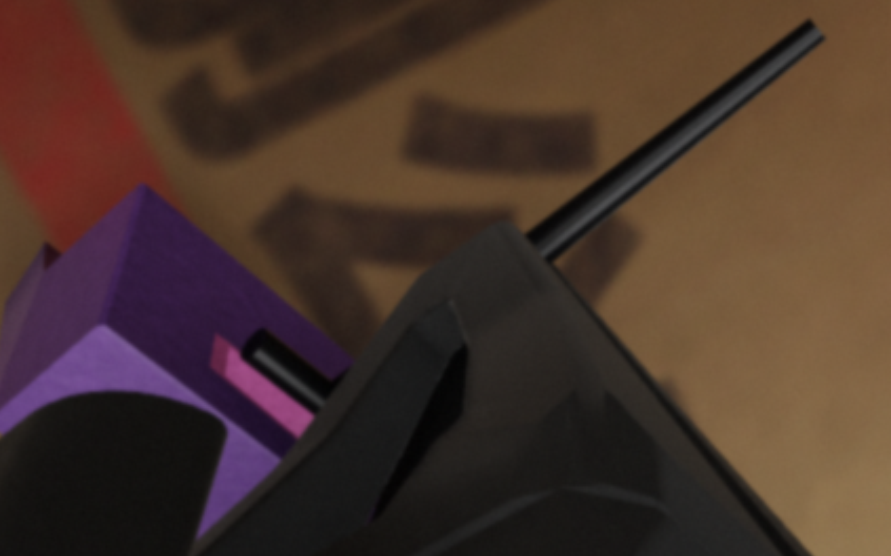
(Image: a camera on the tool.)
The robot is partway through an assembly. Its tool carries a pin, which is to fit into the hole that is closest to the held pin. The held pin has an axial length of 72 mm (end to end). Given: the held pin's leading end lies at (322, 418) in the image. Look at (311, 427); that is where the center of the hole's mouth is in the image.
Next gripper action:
Move the pin 2.2 mm away from the camera. Then slide it straight in.

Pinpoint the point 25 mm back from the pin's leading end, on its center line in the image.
(471, 301)

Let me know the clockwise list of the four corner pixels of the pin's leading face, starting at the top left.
(241, 344), (397, 466), (399, 488), (238, 365)

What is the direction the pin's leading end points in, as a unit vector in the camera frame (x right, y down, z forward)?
[-0.71, 0.58, 0.39]

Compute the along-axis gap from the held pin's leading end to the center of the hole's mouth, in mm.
3.2

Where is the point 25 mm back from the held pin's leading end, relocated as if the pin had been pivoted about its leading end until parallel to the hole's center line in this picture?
(474, 307)

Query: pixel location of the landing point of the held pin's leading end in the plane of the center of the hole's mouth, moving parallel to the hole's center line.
(304, 431)
